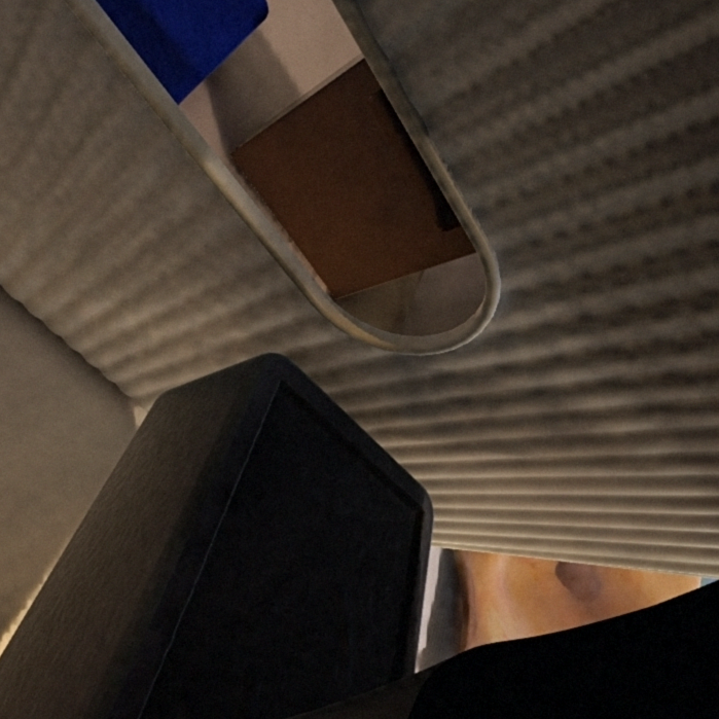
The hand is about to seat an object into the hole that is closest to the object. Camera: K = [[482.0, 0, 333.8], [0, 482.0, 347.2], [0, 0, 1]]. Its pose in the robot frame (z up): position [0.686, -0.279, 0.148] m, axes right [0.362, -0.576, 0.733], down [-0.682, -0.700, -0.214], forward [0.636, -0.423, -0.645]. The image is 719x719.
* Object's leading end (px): [308, 440]
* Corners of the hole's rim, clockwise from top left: [365, 98], [460, 36], [531, 199], [440, 233]
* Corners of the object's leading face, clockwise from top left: [172, 384], [279, 342], [436, 492], [326, 502]
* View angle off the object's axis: 62°
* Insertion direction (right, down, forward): [0.36, -0.68, 0.64]
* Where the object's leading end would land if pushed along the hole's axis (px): [442, 167]

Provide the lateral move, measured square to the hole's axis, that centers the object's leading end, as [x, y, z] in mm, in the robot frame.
[0.0, 4.4, 4.9]

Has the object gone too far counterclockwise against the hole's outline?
Yes

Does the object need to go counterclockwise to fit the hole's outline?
No

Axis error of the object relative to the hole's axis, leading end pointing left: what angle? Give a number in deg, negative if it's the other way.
7

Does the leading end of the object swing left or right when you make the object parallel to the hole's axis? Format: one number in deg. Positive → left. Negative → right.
-7

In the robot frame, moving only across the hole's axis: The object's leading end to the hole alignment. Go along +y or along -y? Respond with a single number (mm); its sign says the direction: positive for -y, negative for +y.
-4.4

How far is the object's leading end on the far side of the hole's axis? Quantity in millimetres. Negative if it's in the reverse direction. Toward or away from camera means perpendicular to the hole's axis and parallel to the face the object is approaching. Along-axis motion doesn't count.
6.6

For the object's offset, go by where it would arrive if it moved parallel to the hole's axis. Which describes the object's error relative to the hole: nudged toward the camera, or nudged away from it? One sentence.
It's nudged away from the camera.

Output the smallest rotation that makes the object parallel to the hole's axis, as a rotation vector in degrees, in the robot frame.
[0, -4, -6]
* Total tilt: 7°
